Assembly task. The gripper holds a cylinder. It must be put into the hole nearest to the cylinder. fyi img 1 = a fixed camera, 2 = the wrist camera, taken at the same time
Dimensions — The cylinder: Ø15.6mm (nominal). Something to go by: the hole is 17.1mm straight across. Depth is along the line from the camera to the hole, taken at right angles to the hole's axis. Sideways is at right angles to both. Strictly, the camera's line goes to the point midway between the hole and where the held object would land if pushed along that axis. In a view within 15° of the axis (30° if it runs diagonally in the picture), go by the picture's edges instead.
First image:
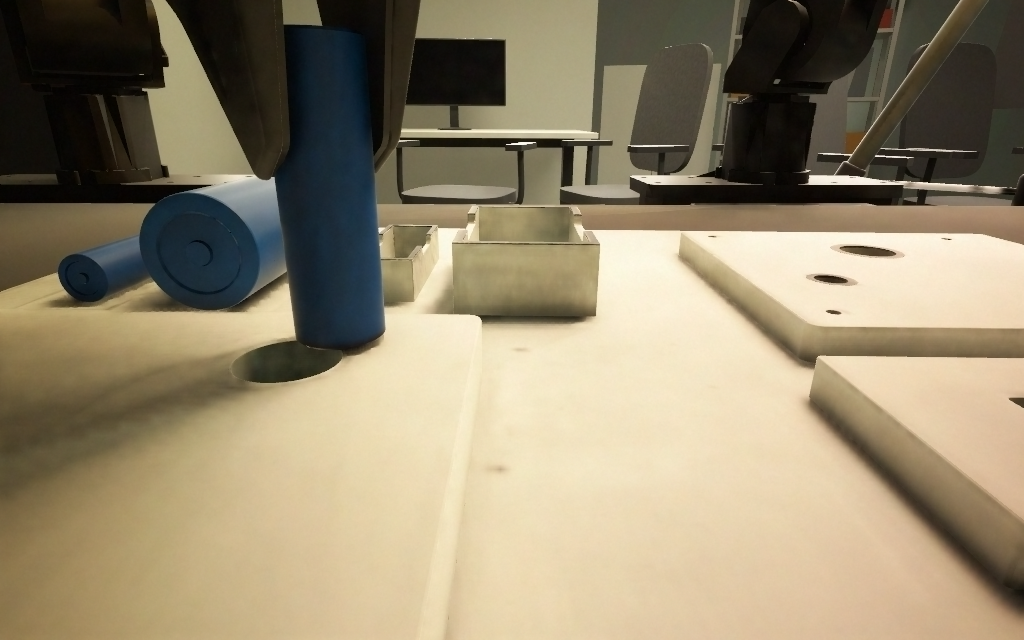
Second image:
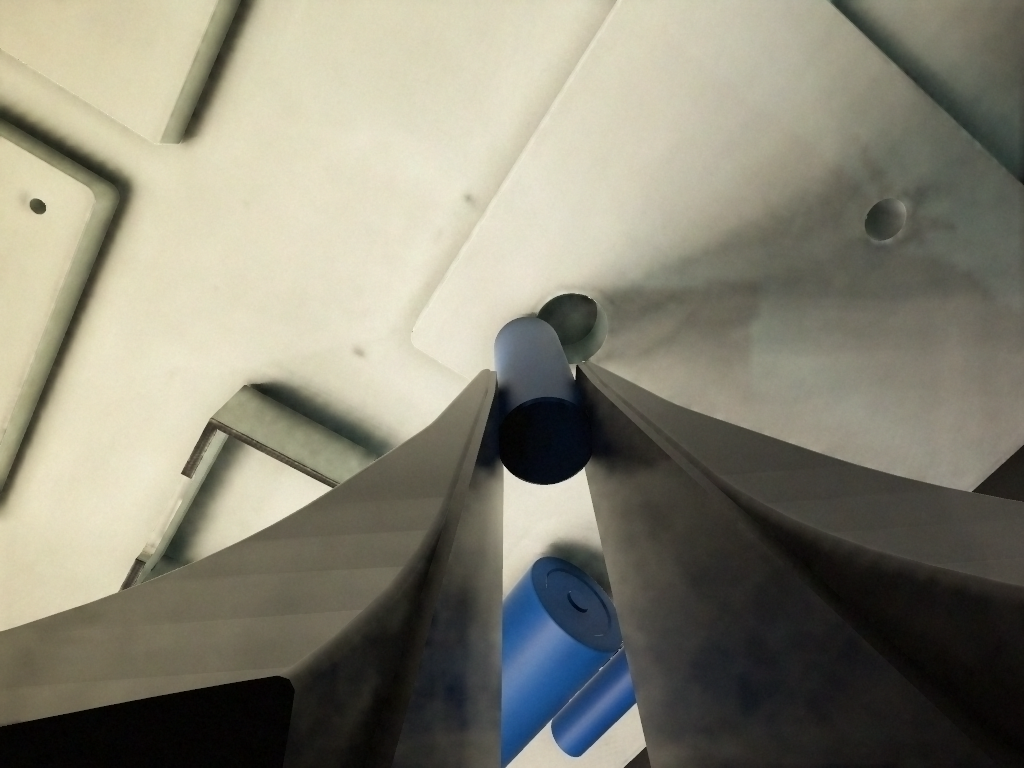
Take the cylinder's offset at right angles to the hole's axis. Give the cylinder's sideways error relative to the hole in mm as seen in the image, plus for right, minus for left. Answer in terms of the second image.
-11.1 mm
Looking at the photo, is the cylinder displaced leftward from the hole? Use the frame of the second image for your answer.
Yes
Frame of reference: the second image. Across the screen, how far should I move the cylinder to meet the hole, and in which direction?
11.1 mm to the right
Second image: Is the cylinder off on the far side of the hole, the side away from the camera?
Yes
